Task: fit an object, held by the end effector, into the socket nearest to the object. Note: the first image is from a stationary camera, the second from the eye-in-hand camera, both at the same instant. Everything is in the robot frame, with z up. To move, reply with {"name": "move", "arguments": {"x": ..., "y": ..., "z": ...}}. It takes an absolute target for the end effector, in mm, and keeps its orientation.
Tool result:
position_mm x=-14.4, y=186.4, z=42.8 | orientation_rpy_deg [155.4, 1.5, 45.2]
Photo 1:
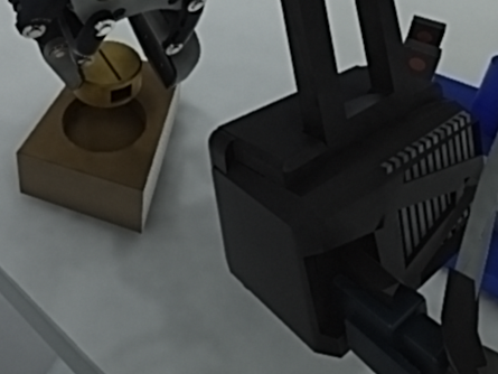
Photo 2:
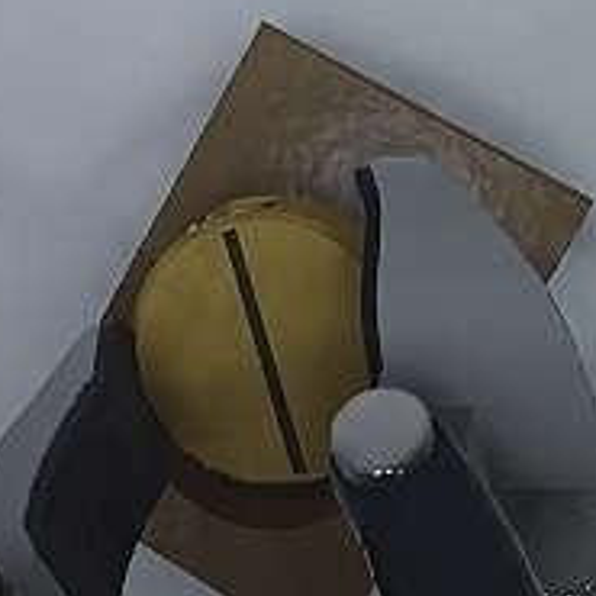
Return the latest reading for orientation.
[155.4, 1.5, 45.2]
